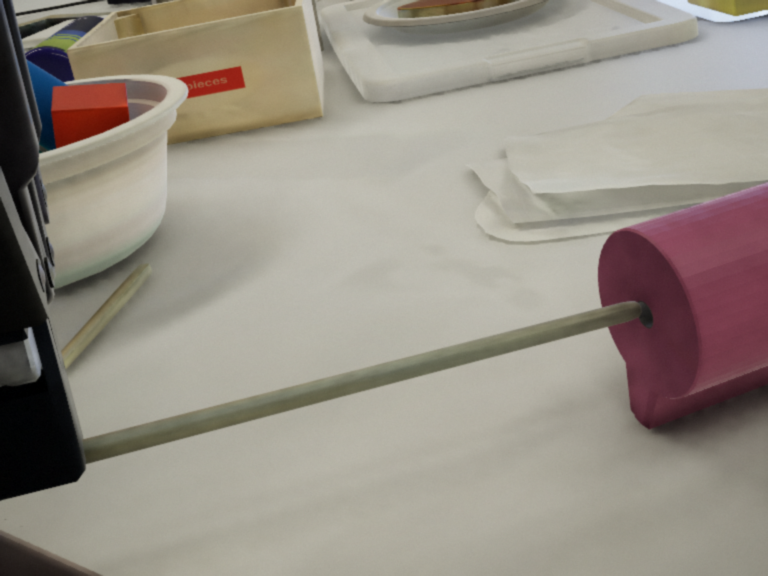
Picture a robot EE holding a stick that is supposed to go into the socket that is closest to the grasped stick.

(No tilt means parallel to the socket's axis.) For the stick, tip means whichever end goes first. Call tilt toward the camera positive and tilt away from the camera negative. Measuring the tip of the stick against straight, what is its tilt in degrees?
+3°
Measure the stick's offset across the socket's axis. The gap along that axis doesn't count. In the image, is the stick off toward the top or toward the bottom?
Top
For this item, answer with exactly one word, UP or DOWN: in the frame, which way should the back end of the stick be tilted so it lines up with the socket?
DOWN
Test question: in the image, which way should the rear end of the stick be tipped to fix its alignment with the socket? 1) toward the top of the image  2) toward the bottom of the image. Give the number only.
2
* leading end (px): (638, 308)
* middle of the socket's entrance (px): (644, 314)
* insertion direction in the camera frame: [0.92, -0.29, 0.27]
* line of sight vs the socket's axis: 62°
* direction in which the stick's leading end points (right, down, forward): [0.95, -0.23, 0.20]
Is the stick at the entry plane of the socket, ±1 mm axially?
yes
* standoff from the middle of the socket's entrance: 1 mm
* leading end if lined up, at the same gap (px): (641, 315)
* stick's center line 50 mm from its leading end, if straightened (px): (441, 376)
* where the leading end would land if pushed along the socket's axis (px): (641, 307)
